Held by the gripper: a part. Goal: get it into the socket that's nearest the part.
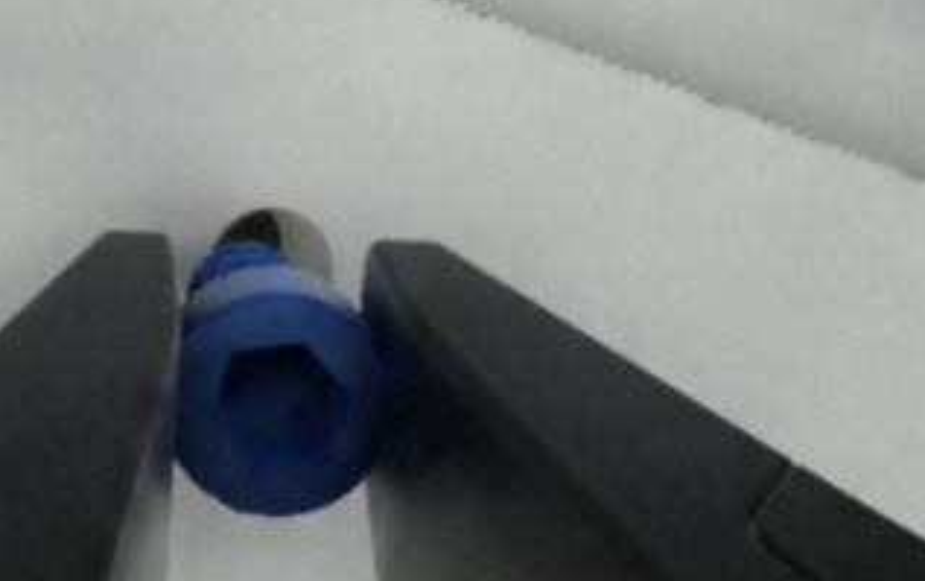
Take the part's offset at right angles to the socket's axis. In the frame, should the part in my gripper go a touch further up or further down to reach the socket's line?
up

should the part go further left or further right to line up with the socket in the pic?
further right

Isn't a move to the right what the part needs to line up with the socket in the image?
Yes

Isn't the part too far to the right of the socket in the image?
No

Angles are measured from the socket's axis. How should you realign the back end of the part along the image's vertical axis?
Tilt it up

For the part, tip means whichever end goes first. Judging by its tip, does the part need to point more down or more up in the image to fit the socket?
down

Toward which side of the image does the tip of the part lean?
Right

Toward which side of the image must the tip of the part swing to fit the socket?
Left
